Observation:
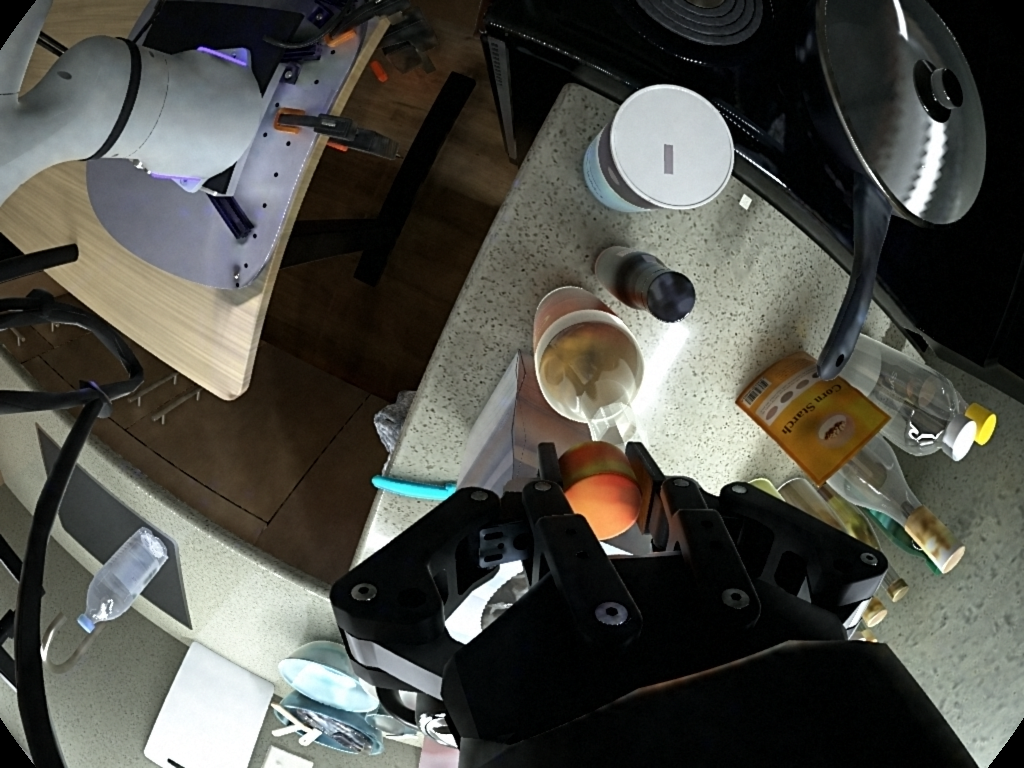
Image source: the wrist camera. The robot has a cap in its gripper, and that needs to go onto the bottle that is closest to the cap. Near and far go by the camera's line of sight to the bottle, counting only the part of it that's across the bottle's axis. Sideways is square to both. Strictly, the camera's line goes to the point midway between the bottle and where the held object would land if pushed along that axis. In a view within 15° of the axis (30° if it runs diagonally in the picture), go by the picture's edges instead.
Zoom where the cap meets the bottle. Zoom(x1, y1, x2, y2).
zoom(480, 320, 720, 560)
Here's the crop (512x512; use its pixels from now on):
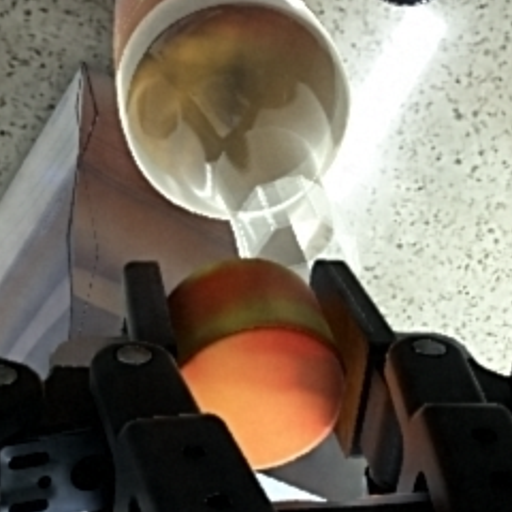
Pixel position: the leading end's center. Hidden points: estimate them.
(237, 326)
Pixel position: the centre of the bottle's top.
(303, 267)
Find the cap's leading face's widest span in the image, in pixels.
166 px
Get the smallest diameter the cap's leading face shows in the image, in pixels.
133 px
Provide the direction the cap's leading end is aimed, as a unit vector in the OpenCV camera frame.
[0.02, -0.38, 0.92]
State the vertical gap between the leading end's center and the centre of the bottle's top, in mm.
23 mm
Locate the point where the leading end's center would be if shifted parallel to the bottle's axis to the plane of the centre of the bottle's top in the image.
(222, 264)
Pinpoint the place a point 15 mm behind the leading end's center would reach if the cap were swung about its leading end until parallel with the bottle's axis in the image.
(248, 374)
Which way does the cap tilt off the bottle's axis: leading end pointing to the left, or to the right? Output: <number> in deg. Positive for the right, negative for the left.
-0.4
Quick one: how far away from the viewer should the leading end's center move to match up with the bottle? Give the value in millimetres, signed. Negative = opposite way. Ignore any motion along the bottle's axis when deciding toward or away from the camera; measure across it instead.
+7
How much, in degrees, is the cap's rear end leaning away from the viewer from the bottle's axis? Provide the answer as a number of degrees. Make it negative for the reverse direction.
+1.2
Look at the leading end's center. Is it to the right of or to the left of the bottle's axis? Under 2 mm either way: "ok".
left
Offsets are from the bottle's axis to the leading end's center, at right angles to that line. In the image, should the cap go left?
No
